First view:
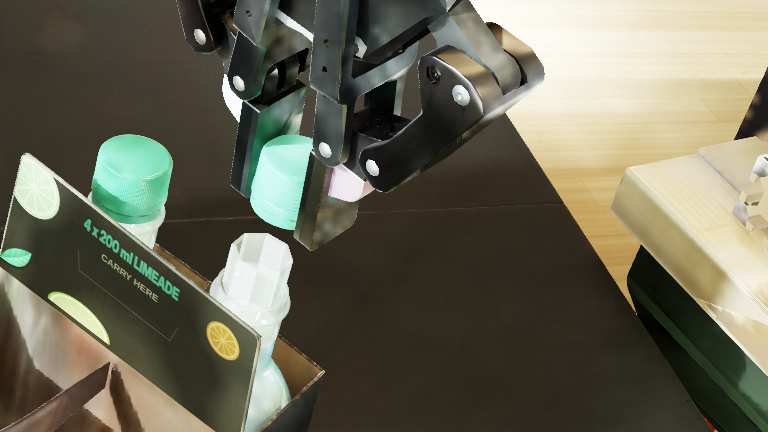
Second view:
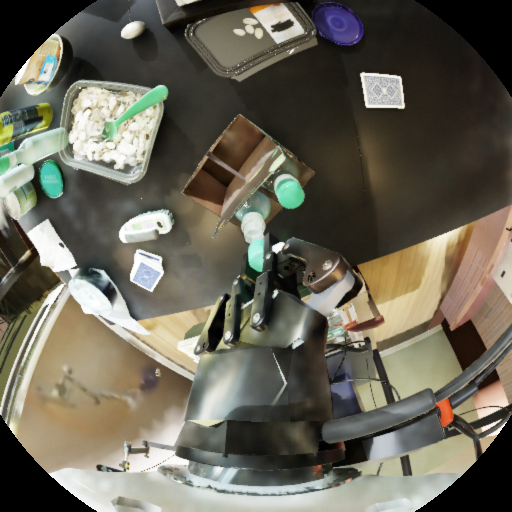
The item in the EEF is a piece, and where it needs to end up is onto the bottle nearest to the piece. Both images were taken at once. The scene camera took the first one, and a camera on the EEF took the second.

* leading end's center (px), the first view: (288, 205)
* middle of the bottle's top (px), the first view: (262, 252)
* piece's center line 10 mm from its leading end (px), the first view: (294, 181)
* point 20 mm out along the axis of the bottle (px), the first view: (275, 204)
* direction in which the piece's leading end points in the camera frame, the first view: [-0.23, 0.77, 0.59]
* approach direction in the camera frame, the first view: [-0.24, 0.76, 0.60]
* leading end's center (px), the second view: (261, 249)
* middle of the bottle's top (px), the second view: (253, 236)
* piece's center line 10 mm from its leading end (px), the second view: (261, 255)
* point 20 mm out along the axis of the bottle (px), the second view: (254, 248)
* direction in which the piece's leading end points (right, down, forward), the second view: [-0.05, -0.62, 0.78]
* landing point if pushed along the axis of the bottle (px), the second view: (260, 240)
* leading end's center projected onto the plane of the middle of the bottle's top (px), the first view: (278, 242)
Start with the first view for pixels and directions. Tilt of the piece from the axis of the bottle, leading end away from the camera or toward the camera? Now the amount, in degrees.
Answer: toward, 1°
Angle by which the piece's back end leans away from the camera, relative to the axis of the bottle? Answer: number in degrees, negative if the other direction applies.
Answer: +1
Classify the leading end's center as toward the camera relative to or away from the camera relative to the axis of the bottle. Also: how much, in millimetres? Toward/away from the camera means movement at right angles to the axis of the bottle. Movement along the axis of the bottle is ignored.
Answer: away, 7 mm
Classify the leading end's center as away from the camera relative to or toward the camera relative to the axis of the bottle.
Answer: away
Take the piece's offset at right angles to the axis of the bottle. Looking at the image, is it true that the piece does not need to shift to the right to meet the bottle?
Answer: Yes
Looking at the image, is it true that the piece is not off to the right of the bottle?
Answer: No
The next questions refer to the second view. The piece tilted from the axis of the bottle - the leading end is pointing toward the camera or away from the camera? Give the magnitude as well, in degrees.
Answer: 0°
